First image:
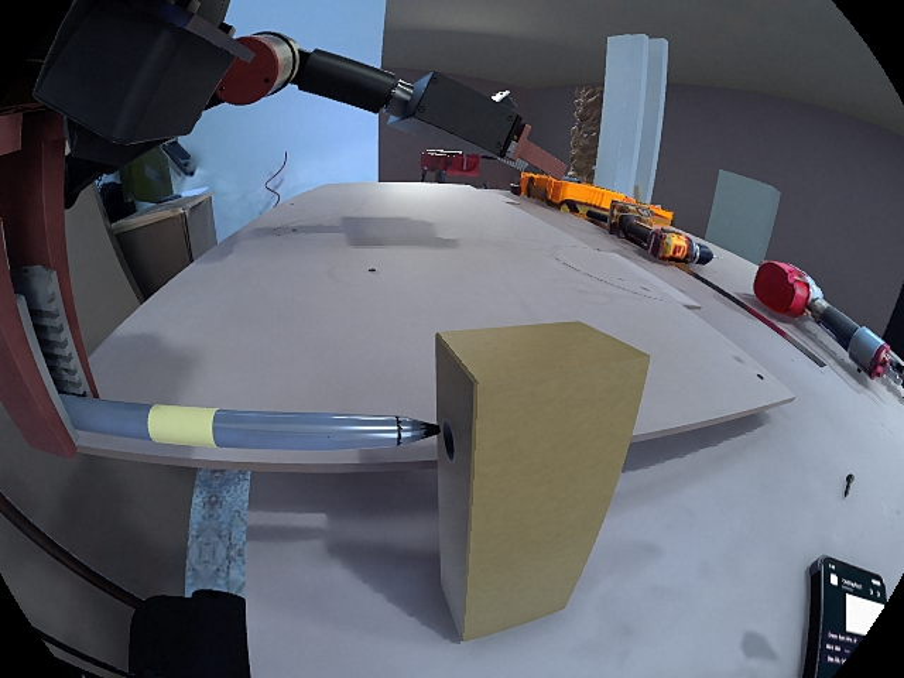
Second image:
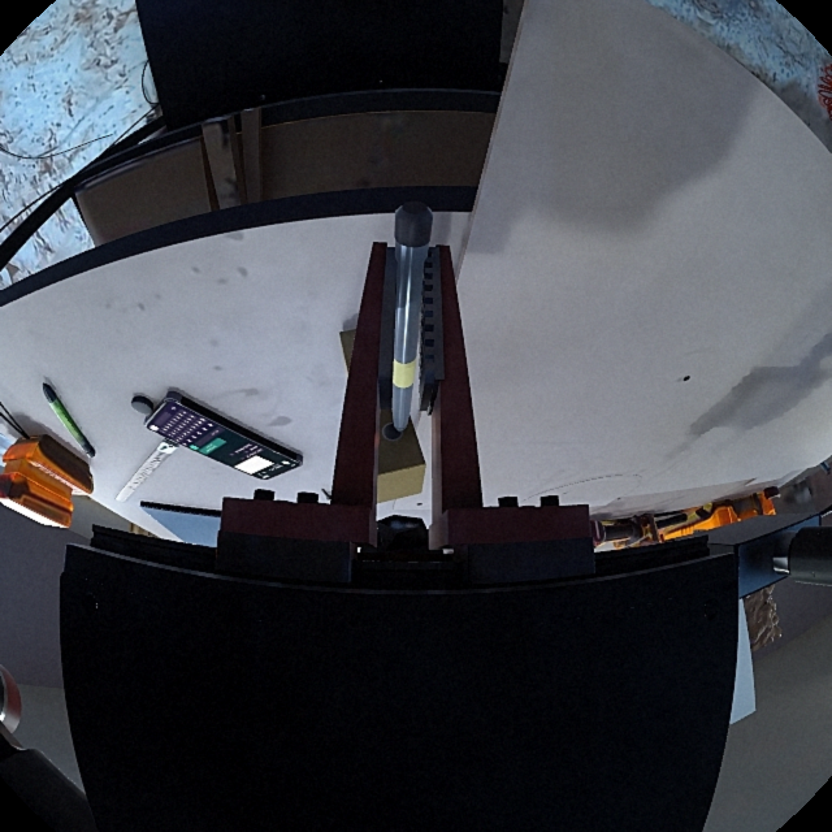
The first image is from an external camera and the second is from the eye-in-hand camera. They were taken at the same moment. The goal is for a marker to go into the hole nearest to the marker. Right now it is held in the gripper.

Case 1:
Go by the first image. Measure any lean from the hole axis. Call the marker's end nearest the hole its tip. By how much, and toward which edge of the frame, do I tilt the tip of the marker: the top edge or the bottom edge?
5° toward the top edge
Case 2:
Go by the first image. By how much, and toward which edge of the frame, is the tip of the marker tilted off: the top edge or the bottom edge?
5° toward the bottom edge
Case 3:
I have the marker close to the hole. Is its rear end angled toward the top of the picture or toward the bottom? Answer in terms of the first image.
Top
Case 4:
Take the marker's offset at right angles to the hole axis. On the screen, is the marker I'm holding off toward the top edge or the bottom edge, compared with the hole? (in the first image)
top
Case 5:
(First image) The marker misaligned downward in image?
No
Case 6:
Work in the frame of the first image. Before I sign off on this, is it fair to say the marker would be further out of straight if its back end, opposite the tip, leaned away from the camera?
No
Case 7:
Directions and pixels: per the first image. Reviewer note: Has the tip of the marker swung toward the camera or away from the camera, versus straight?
The tip has swung 5° away from the camera.
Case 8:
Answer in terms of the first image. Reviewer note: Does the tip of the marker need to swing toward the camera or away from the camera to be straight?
The tip needs to swing 5° toward the camera.
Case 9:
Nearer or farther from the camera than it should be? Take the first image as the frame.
farther
